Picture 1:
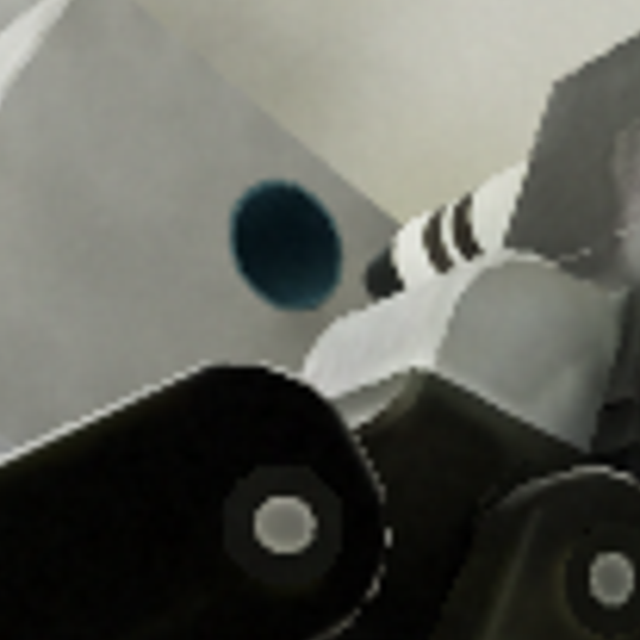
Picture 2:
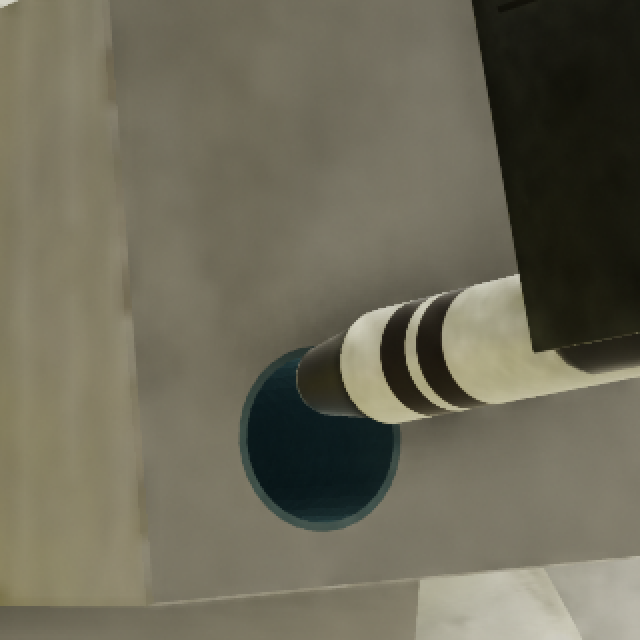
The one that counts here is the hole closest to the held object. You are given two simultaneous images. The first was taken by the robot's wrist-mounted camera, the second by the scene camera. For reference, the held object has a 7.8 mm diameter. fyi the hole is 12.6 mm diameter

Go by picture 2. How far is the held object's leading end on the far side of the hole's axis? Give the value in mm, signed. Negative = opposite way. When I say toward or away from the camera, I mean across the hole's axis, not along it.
-5.7
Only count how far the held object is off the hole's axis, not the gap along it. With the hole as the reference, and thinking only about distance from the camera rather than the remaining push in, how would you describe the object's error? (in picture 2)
Closer to the camera than the target
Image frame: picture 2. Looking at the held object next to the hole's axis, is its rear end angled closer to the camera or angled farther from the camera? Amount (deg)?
4° farther
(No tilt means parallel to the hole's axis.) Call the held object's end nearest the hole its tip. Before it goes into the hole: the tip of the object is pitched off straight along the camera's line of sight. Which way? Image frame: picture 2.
Toward the lens
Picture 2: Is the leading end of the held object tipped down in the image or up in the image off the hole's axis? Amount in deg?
3° down
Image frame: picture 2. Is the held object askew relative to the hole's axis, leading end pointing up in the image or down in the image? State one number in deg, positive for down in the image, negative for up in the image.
3
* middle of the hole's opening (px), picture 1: (287, 245)
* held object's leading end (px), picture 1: (380, 283)
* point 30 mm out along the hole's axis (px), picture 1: (481, 152)
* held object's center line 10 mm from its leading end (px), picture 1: (439, 255)
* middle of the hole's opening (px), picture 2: (321, 438)
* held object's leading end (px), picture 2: (318, 381)
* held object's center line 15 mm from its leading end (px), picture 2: (442, 354)
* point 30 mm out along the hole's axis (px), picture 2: (544, 417)
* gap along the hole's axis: 10.6 mm
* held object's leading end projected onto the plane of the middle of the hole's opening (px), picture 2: (248, 390)
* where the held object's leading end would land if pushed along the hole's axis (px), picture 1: (315, 309)
